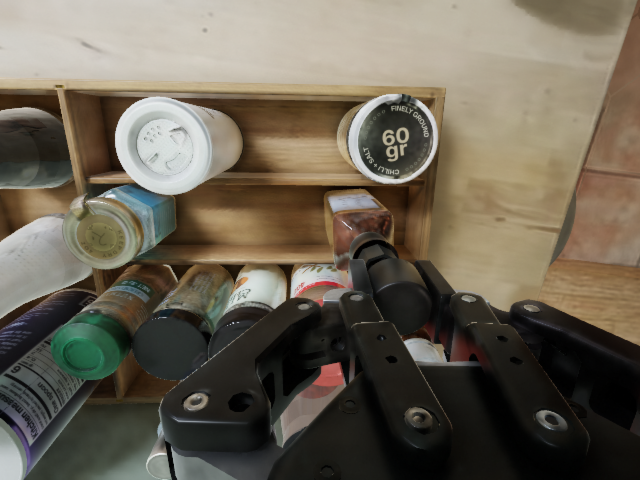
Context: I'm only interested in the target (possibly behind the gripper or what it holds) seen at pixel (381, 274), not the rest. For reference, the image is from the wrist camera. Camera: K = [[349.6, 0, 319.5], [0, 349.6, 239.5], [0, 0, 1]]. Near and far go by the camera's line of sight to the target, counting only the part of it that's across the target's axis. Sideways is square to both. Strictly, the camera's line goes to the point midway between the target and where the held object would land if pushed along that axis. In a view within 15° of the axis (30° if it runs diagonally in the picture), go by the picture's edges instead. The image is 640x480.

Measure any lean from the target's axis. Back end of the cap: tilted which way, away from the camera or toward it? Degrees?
Away from the camera, 5.2°

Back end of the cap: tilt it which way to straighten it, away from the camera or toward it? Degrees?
Toward the camera, 5.2°

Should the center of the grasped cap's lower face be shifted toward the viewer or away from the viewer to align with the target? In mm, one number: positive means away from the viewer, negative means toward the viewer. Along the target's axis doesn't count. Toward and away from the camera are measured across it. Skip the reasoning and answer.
2

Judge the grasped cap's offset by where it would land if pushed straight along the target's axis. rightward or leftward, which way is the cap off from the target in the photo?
rightward

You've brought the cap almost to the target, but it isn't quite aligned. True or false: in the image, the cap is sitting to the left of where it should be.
False

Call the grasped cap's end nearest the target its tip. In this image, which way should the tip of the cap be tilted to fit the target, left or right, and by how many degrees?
Left, 6.8 degrees

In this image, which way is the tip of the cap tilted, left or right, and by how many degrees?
Right, 6.8 degrees
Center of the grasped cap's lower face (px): (391, 283)
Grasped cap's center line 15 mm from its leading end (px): (398, 302)
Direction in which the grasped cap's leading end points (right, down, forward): [0.00, -0.43, 0.90]
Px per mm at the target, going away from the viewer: 1.8
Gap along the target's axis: 16 mm
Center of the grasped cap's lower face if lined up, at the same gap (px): (389, 287)
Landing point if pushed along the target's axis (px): (383, 270)
